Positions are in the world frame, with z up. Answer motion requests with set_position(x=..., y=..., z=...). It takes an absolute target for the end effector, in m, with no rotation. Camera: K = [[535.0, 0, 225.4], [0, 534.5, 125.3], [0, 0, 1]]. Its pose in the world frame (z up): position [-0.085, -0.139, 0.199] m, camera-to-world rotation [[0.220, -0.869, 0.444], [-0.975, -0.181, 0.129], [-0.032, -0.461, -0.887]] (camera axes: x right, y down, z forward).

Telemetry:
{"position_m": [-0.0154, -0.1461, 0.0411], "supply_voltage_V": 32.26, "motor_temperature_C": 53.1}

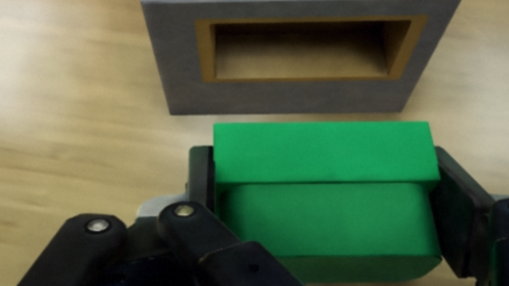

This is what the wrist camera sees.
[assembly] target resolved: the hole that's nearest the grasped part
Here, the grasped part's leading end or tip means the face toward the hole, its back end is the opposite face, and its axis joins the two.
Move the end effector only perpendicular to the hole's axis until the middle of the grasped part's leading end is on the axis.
set_position(x=-0.0155, y=-0.1458, z=0.0411)
